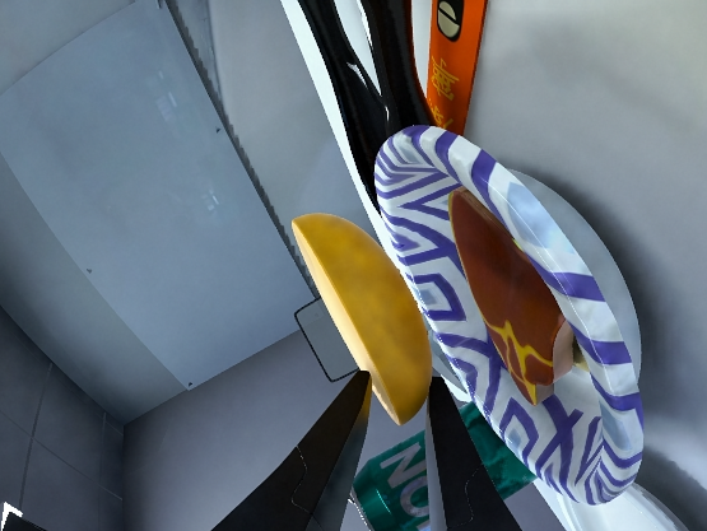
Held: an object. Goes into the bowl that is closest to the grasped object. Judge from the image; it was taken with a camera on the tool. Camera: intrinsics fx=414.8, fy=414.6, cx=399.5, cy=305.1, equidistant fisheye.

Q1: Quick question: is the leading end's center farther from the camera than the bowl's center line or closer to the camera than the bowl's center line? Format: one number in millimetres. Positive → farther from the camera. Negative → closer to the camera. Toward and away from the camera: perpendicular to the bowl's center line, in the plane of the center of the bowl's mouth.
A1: -13.1
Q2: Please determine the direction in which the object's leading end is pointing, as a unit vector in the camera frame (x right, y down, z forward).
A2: [0.86, -0.46, 0.21]
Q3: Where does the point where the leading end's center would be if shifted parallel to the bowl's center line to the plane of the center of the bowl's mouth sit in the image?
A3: (452, 268)
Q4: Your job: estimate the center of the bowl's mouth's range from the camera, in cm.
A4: 15.0 cm
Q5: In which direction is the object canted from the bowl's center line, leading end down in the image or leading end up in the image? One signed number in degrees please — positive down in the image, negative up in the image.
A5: 0
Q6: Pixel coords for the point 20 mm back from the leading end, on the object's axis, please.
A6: (349, 323)
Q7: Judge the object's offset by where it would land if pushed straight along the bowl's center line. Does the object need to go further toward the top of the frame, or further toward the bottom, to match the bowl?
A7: Further toward the bottom
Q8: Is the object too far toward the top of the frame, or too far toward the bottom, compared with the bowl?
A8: Too far toward the top
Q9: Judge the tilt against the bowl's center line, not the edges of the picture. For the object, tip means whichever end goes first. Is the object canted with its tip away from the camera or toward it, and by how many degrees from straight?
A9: Tip away from the camera, 4°
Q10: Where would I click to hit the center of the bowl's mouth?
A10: (478, 335)
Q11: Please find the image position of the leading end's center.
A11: (404, 294)
